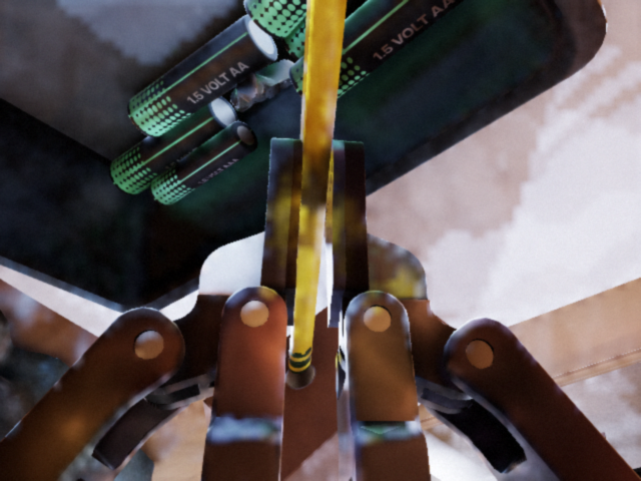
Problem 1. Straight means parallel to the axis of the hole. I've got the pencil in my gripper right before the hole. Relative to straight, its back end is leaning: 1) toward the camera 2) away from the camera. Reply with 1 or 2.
1

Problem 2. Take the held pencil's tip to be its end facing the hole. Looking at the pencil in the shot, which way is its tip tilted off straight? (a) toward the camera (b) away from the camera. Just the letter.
b

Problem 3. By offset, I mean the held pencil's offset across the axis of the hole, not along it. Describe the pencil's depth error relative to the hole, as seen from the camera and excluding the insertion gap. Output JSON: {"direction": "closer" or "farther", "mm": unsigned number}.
{"direction": "farther", "mm": 2}

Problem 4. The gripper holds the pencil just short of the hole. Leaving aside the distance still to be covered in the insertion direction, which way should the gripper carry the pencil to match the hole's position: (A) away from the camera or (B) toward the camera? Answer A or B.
B
